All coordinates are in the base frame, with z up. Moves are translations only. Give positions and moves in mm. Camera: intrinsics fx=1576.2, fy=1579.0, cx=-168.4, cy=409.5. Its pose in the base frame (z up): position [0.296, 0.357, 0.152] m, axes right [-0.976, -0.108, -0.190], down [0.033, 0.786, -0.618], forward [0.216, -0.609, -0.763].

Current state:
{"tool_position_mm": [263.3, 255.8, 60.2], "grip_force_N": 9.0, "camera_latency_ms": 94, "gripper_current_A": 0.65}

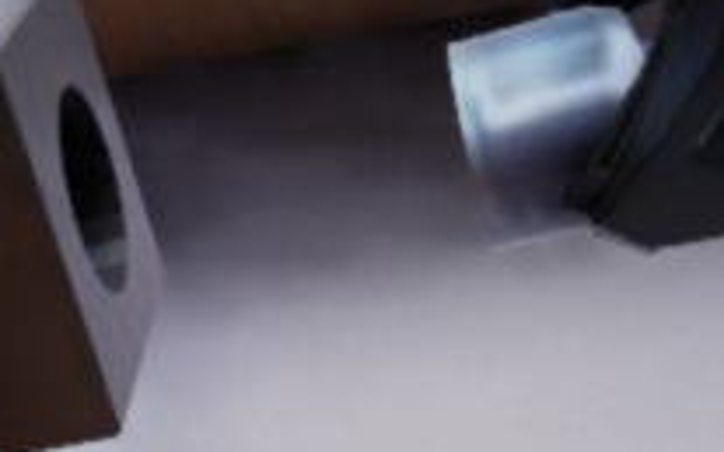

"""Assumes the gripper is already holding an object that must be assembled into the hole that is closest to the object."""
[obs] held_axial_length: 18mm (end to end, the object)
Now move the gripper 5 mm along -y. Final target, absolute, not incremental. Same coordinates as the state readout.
[263.3, 250.8, 60.2]
